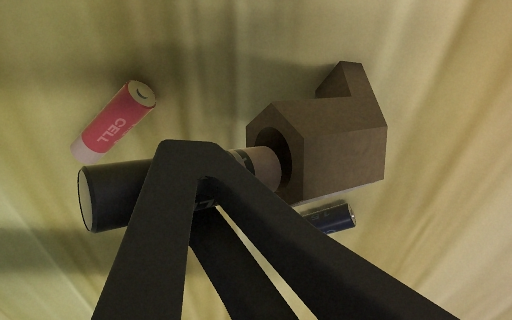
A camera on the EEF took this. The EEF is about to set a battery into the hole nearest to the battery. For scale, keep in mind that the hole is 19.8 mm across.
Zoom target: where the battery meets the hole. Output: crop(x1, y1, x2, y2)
crop(120, 20, 360, 260)
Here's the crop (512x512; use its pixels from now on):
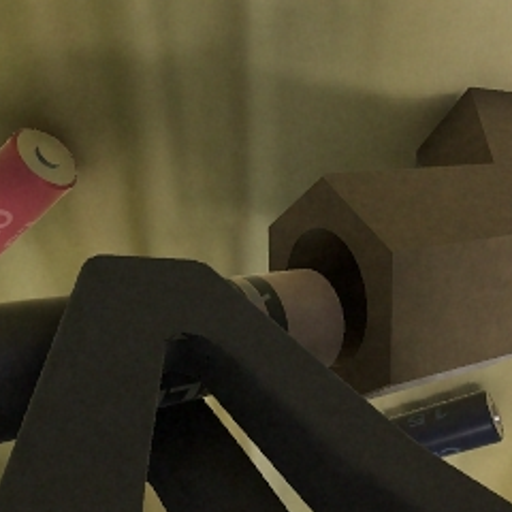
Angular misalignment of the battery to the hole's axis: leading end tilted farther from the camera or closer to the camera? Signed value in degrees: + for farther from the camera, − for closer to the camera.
6.0
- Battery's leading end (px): (318, 318)
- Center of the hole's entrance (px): (323, 297)
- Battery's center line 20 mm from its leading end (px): (195, 339)
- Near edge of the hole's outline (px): (365, 289)
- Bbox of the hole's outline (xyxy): [285, 227, 367, 366]
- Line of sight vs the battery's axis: 50.5 degrees
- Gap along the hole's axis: 1.3 mm
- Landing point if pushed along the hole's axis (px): (325, 317)
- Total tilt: 6.1 degrees
